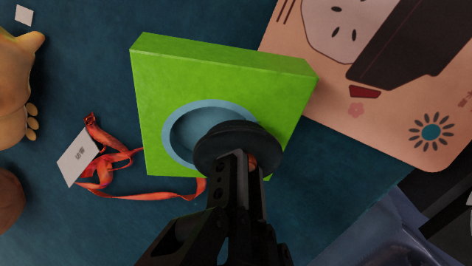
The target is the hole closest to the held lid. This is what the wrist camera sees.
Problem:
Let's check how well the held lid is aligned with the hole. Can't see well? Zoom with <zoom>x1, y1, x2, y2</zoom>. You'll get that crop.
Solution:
<zoom>140, 40, 340, 240</zoom>
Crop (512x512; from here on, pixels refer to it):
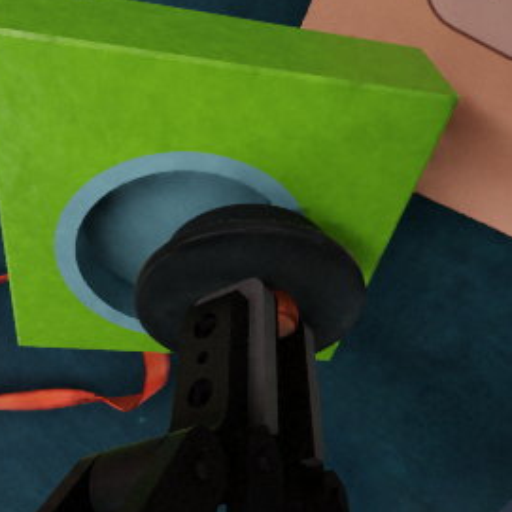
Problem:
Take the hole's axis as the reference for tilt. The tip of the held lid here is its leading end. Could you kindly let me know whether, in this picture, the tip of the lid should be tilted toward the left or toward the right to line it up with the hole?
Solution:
The tip should be tilted toward the left.
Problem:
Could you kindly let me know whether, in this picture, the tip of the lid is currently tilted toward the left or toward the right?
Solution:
The tip is tilted toward the right.
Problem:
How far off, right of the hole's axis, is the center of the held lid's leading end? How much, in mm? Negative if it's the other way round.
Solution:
17.9
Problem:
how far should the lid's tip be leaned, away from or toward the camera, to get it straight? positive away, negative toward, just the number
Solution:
+4.3°
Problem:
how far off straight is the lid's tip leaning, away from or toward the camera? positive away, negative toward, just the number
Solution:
-4.3°
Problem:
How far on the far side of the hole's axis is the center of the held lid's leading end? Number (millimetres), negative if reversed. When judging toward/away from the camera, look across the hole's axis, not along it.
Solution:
-0.5
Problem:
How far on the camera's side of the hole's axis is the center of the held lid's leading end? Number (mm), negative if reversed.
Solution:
0.5
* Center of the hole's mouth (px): (186, 259)
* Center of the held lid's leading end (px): (248, 265)
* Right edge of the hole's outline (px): (292, 252)
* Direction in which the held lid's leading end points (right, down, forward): [-0.03, -0.72, 0.69]
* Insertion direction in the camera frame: [-0.08, -0.67, 0.74]
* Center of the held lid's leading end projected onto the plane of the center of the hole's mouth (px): (247, 254)
